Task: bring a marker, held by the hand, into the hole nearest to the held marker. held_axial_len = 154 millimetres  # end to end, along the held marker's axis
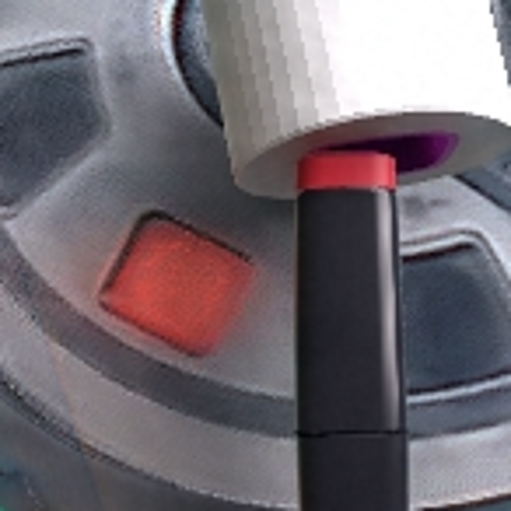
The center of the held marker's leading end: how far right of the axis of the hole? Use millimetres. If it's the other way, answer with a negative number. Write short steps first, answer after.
Leading end at (343, 159), hole at (377, 159)
Gap along the axis ≈ 1.2 mm
Pushed straight in, it lands at (342, 151)
Its miss has a component of 32.8 px left
Scale that way ≈ 7.56 px/mm
Offset = 32.8 / 7.56 = 4.3 mm
=> -4.3

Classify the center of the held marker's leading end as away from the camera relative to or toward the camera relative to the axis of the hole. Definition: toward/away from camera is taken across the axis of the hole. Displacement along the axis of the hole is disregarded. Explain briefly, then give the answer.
Leading end at (343, 159), hole at (377, 159)
Gap along the axis ≈ 1.2 mm
Pushed straight in, it lands at (342, 151)
Its miss has a component of 13.9 px toward the camera
Scale that way ≈ 2.01 px/mm
Offset = 13.9 / 2.01 = 6.9 mm
=> Toward

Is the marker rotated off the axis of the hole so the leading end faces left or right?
Right

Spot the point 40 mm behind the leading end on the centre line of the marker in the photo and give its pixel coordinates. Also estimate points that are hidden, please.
(351, 447)

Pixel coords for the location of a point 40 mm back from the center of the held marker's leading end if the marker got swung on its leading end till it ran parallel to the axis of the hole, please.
(398, 446)
